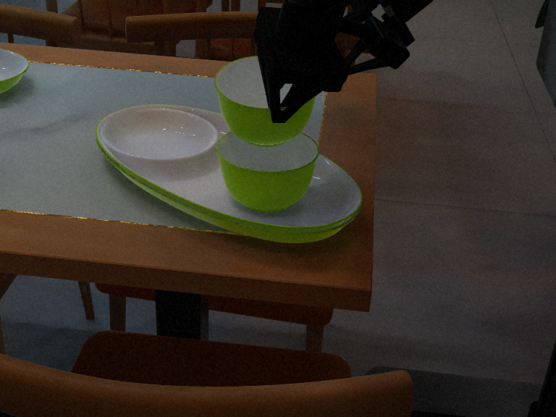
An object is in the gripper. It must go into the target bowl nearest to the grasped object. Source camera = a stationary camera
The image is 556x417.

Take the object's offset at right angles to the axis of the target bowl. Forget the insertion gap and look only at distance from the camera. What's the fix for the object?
Move it toward the camera.
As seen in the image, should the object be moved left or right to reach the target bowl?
Right
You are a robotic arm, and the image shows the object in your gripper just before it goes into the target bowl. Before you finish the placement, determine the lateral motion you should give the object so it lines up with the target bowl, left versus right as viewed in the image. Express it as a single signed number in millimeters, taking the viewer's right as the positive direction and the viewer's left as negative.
+3.8 mm
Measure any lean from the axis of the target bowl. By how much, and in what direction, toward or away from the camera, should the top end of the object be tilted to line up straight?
8.3° away from the camera
